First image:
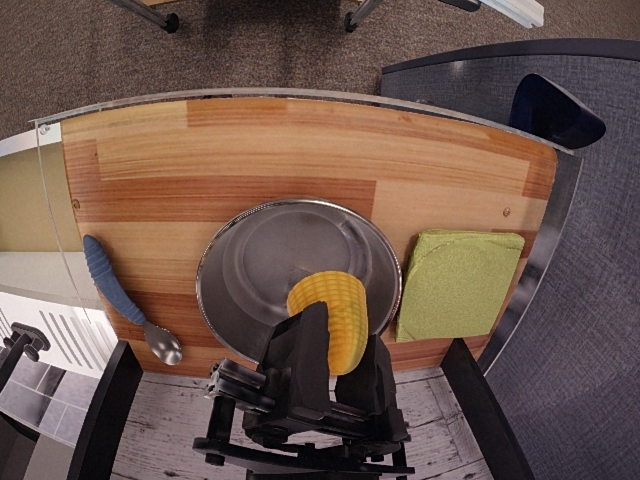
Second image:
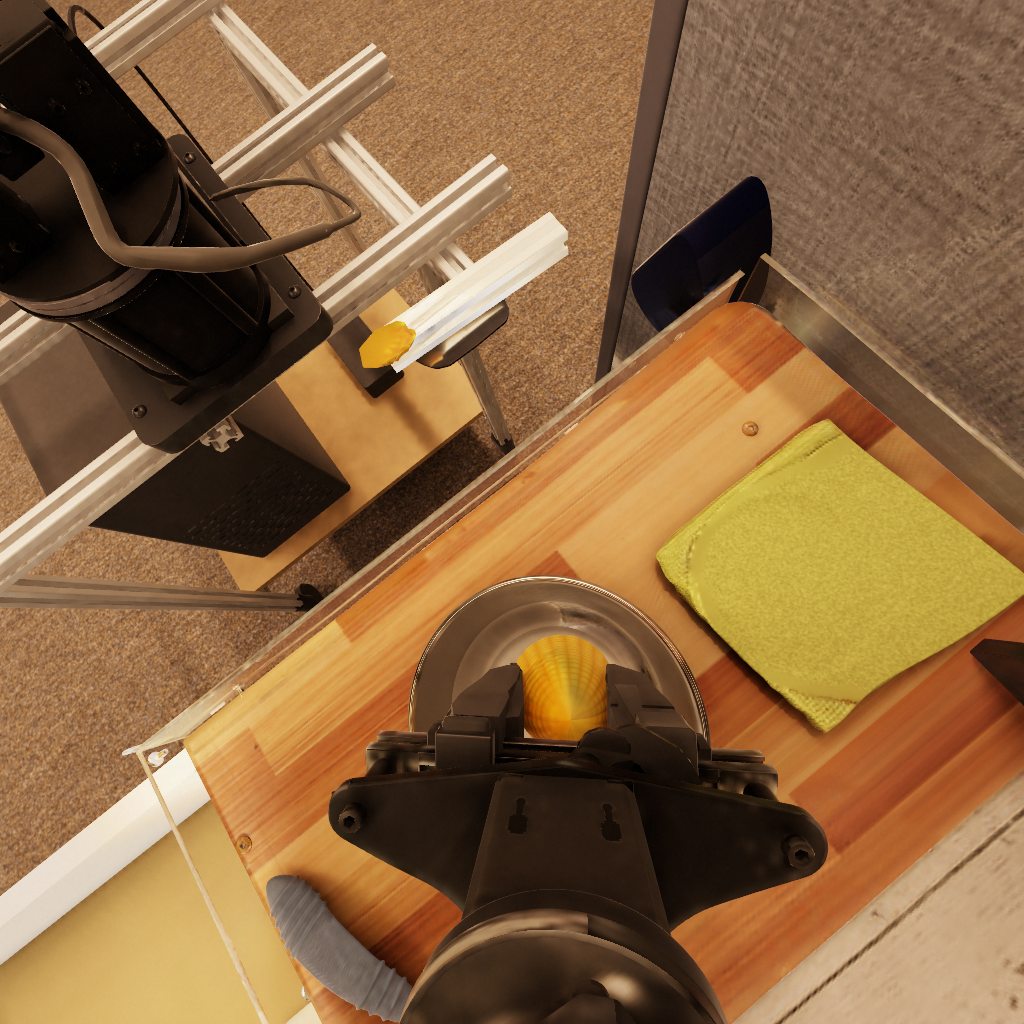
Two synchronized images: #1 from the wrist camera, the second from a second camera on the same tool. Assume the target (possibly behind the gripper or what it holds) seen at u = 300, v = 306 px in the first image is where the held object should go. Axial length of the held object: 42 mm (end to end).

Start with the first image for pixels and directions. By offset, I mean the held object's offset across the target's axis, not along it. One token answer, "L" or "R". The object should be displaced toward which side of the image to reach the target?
L
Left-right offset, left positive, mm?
-14 mm
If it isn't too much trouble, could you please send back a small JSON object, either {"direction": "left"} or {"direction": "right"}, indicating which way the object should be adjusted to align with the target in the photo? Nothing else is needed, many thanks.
{"direction": "left"}
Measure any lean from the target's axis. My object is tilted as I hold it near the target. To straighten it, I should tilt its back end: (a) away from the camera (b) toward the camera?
b
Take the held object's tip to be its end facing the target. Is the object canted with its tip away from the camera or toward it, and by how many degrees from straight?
Tip toward the camera, 6°
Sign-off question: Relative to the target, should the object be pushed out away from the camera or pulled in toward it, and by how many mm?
Out away from the camera, 6 mm
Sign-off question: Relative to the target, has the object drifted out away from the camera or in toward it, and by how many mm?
In toward the camera, 6 mm
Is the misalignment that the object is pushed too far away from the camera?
No
